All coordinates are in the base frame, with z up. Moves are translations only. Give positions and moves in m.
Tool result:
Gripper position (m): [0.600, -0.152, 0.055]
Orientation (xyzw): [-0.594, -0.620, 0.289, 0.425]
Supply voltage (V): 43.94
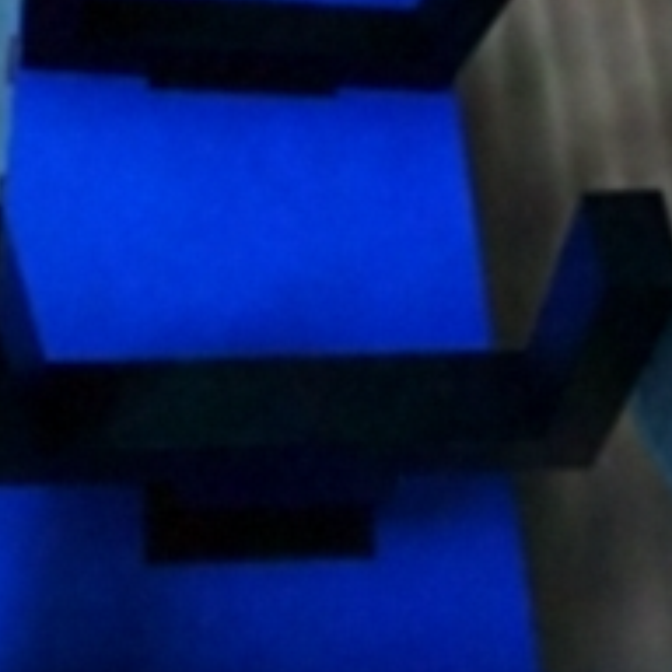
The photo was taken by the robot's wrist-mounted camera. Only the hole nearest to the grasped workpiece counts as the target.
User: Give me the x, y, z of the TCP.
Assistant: [0.600, -0.152, 0.055]
